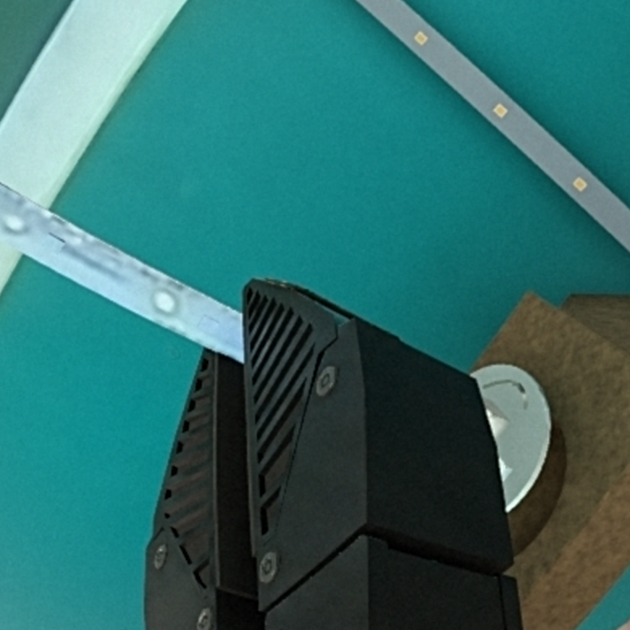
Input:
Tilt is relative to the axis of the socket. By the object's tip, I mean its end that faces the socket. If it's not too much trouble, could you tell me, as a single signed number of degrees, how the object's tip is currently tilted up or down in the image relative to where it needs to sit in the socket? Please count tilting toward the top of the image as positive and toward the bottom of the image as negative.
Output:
+4°
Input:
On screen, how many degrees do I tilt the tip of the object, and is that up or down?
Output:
4°, down
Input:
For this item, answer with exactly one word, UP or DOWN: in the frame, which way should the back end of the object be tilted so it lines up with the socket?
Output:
UP
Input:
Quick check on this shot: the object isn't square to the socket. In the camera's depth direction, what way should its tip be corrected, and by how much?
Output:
Toward the camera, 4°
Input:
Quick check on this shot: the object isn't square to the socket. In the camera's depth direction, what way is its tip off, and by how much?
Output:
Away from the camera, 4°
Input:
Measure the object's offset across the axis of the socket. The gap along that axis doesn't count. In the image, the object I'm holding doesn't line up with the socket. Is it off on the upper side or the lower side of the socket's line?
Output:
upper
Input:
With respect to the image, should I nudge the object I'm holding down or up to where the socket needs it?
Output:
down
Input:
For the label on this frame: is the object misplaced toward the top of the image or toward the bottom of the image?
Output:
Top
